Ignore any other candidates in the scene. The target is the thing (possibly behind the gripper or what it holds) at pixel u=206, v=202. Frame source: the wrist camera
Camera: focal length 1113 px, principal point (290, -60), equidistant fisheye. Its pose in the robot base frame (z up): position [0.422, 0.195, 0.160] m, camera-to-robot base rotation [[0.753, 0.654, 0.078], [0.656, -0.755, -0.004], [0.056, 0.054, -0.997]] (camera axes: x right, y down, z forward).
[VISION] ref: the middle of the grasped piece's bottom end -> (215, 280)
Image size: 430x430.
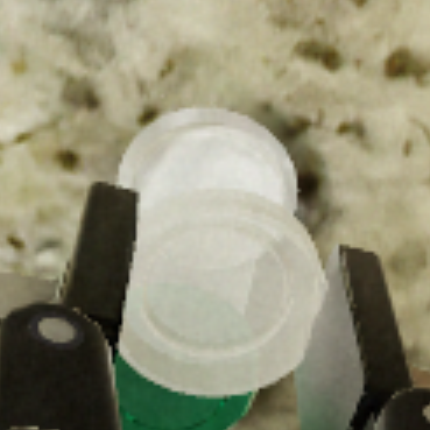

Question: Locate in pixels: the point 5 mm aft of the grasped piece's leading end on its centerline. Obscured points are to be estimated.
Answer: (215, 298)
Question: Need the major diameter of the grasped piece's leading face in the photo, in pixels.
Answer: 212 px
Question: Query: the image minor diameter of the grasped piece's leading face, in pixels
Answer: 179 px
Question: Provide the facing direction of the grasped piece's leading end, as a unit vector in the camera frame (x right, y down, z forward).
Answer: [-0.07, -0.23, 0.97]
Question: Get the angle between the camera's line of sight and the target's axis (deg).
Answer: 17°
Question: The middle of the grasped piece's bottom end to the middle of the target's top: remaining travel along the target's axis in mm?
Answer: 31 mm
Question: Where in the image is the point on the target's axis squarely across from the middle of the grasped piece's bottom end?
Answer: (203, 263)
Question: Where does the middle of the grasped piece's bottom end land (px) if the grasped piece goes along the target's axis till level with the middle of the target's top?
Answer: (216, 218)
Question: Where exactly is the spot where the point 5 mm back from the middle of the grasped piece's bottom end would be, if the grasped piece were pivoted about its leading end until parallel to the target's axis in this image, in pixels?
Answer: (214, 293)
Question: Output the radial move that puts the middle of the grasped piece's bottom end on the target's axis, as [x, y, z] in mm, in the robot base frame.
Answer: [-3.1, 1.0, 0.0]
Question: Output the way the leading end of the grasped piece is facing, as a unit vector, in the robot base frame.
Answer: [-0.13, 0.13, -0.98]
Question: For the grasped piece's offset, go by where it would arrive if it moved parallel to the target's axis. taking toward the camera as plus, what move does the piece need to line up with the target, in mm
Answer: +3 mm
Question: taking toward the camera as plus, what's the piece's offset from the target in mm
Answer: -3 mm
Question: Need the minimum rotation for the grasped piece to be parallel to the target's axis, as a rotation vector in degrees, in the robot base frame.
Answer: [-7, -7, 0]
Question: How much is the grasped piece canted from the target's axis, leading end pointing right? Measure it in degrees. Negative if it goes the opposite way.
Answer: -1
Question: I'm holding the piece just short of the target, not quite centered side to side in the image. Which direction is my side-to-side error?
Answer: Rightward.
